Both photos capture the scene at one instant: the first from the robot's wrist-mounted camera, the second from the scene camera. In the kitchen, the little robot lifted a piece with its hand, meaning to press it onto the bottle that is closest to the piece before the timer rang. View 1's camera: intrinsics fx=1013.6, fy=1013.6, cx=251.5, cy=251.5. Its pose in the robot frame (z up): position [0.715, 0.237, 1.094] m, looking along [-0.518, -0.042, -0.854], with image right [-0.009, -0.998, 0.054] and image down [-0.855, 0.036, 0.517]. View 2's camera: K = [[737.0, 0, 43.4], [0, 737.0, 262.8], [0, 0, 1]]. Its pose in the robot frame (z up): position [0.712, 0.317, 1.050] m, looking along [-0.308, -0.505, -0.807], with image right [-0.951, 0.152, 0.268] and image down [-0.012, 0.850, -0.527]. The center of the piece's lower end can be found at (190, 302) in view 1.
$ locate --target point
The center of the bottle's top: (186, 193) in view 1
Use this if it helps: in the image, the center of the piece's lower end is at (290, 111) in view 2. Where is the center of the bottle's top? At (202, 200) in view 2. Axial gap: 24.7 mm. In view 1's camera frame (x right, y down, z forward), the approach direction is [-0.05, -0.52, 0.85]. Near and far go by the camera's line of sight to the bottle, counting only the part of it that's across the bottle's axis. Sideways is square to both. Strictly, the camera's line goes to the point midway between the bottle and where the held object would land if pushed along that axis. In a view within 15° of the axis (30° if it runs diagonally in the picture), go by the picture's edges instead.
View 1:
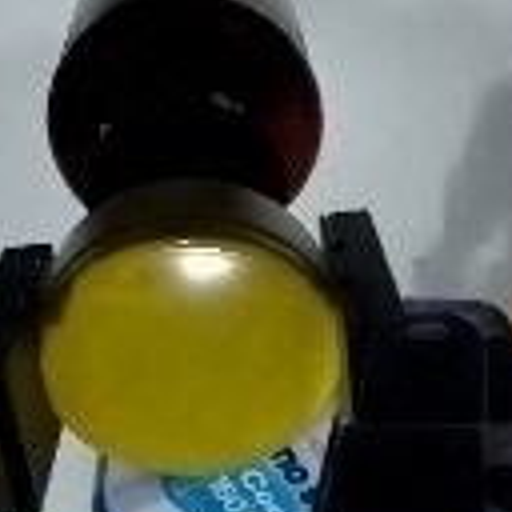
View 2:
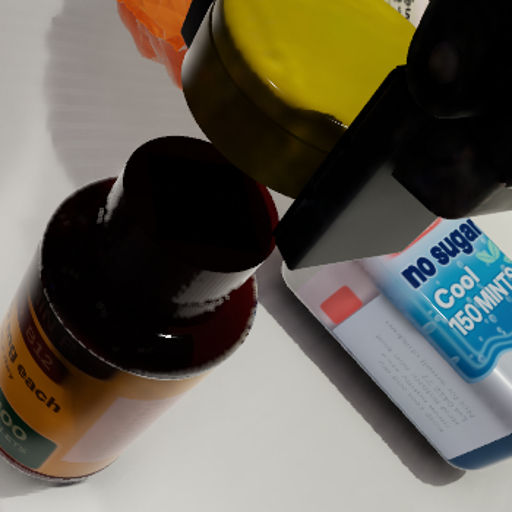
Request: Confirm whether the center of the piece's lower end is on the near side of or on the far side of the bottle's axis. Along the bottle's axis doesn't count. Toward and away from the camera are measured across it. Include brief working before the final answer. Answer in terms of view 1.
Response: View 1: leading end at (190, 302), bottle at (186, 193)
View 2: leading end at (290, 111), bottle at (202, 200)
Let g be the gap along the axis, d the offset away from view 1's camera, and s the offset to the right in view 1
s ≈ 0.6 mm
In view 1 it looks 15.4 mm out along the axis: 0.47 g + 0.88 d = 15.4
In view 2 it looks 20.3 mm out along the axis: 0.73 g + 0.45 d + 0.52 s = 20.3
Solving: g = 24.7 mm, d = 4.3 mm
Answer: far side
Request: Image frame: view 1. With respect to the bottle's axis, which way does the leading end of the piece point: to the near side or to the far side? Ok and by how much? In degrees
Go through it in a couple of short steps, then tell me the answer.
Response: If it were straight, the piece would be seen about 34° from end-on
It's seen about 35° from end-on
Its rear end leans 35 - 34 = 1° to the far side, so its leading end points to the near side
Answer: near side, 1°
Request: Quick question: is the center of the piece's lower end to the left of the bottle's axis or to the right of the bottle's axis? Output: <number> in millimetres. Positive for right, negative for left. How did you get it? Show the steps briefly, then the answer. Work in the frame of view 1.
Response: Leading end at (190, 302), bottle at (186, 193)
Gap along the axis ≈ 24.7 mm
Pushed straight on, it lands at (190, 217)
Its miss has a component of 3.9 px right
Scale that way ≈ 6.24 px/mm
Offset = 3.9 / 6.24 = 0.6 mm
Answer: 0.6
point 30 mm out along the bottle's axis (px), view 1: (185, 298)
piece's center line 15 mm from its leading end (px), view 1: (191, 370)
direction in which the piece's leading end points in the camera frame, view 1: [-0.06, -0.54, 0.84]
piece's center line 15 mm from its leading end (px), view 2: (345, 41)
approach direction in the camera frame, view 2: [-0.27, 0.53, 0.81]
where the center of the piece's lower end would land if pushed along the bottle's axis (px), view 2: (221, 199)
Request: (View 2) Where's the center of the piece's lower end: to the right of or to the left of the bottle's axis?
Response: right
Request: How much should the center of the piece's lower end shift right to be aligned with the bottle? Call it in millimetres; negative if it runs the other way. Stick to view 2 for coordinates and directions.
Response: -2.8
